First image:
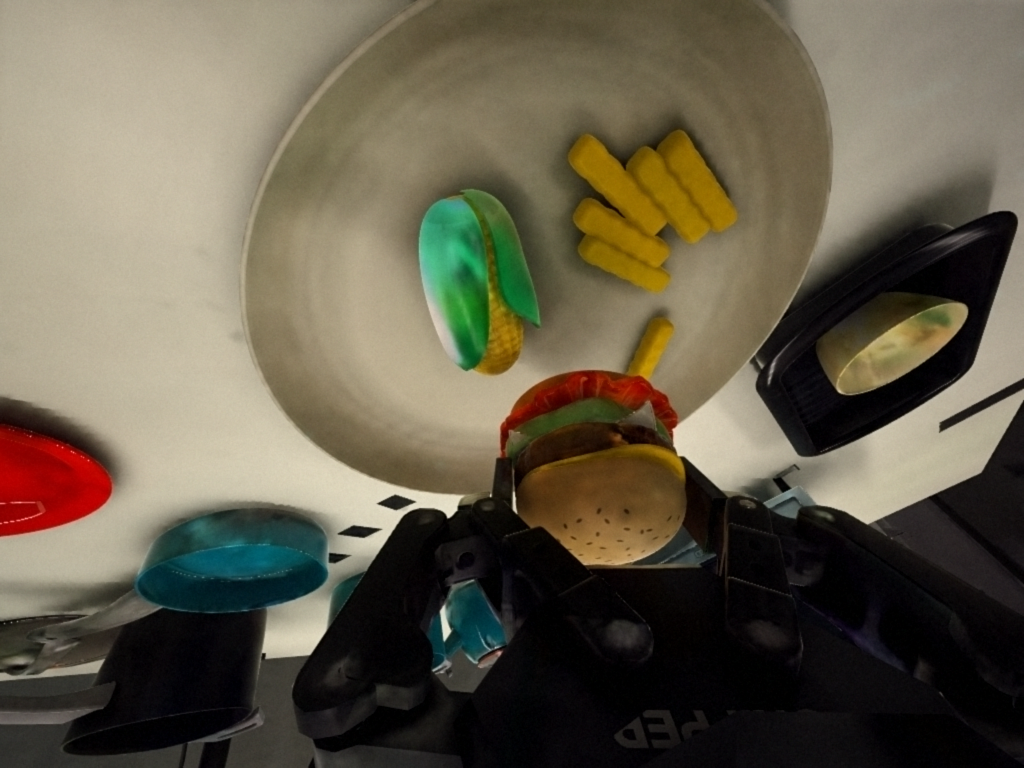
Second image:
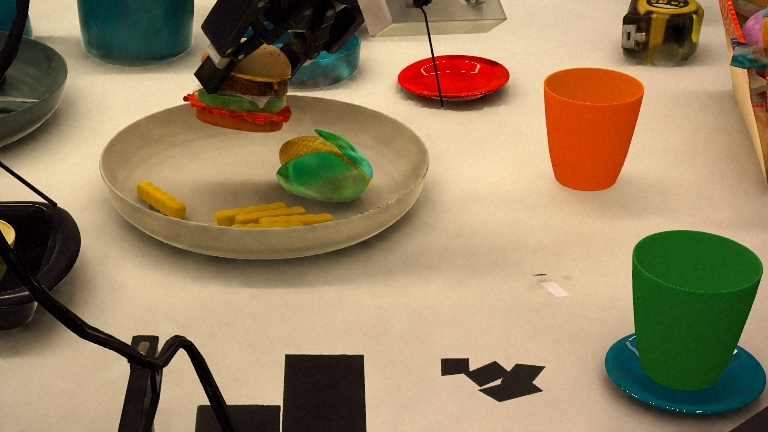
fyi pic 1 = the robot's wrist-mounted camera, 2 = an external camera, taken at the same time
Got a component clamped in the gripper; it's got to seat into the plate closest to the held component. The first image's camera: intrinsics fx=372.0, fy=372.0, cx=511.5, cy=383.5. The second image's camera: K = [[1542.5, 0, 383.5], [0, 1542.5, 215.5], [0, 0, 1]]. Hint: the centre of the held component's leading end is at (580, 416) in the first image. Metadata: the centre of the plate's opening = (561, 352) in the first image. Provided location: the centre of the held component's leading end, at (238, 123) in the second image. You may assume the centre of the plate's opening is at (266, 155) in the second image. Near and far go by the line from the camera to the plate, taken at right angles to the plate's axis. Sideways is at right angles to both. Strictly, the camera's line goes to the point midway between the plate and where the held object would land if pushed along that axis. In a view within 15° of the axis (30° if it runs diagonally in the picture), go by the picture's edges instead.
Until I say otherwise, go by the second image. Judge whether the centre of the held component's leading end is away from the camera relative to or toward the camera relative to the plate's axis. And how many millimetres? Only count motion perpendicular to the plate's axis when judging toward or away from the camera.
13.9 mm away
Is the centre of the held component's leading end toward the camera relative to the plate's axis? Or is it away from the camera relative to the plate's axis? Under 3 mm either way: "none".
Away
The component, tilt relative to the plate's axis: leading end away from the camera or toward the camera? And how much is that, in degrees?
12° toward
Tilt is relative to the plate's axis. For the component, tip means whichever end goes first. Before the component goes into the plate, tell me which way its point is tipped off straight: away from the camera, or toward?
Toward
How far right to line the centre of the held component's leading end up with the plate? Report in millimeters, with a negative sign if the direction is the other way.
19.9
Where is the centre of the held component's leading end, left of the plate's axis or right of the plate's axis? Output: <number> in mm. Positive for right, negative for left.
-19.9
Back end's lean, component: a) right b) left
a
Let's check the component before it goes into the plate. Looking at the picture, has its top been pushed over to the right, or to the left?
Right
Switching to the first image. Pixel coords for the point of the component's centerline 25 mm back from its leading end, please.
(587, 463)
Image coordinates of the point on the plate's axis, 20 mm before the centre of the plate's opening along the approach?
(577, 382)
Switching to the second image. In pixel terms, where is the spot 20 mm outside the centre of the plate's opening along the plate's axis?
(265, 130)
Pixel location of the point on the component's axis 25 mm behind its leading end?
(242, 90)
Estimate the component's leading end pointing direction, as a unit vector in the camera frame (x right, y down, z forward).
[-0.14, 0.96, 0.23]
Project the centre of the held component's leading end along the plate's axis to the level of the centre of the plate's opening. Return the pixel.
(239, 148)
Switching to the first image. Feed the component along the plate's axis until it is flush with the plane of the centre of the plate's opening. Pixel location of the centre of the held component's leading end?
(565, 386)
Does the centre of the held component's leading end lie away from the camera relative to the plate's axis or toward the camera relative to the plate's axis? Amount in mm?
23.5 mm away
